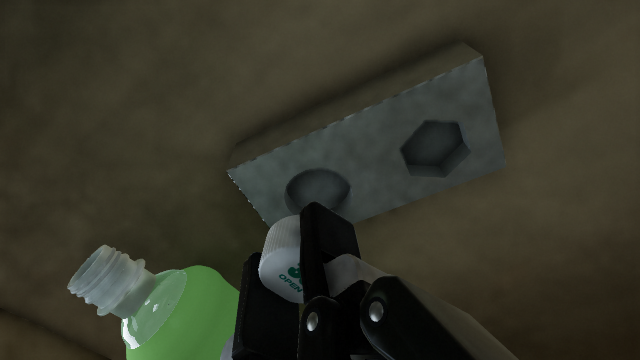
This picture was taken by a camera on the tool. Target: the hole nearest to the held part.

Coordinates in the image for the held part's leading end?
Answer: (305, 244)
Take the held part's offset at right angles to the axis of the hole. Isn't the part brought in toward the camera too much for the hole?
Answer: Yes
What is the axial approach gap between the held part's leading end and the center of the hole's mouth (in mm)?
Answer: 32.3
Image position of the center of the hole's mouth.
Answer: (318, 197)
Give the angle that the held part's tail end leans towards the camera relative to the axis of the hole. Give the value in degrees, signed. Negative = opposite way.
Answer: 0
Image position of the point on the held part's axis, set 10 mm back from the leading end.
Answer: (302, 264)
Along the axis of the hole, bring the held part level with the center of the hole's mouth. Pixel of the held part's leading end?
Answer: (306, 194)
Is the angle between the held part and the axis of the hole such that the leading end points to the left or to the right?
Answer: right
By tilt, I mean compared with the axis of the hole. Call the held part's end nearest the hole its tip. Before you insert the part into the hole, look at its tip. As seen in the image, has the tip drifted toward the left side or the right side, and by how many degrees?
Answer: The right side, 5 degrees
